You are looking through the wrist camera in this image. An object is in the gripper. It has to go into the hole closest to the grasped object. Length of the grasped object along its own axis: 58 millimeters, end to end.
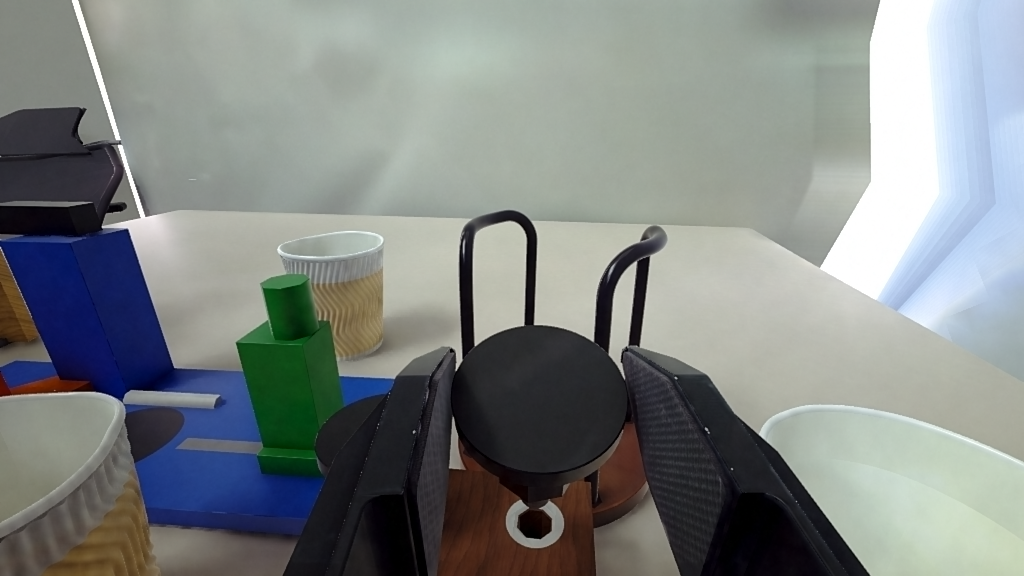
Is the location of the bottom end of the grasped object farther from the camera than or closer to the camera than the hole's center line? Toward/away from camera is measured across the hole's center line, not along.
closer
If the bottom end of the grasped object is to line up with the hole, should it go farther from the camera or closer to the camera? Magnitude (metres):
farther, 0.006 m
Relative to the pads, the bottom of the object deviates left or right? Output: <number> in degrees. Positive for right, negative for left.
2
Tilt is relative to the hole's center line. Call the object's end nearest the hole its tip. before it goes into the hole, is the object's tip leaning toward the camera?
no
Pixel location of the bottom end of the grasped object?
(534, 497)
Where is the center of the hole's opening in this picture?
(534, 521)
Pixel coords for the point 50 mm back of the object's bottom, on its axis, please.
(537, 407)
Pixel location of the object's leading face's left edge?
(521, 496)
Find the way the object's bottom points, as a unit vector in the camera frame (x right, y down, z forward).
[0.02, 0.76, 0.65]
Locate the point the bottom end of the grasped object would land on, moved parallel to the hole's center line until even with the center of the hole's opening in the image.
(533, 537)
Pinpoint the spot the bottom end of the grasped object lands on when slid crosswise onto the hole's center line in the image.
(535, 482)
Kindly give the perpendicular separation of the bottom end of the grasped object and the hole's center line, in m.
0.006 m
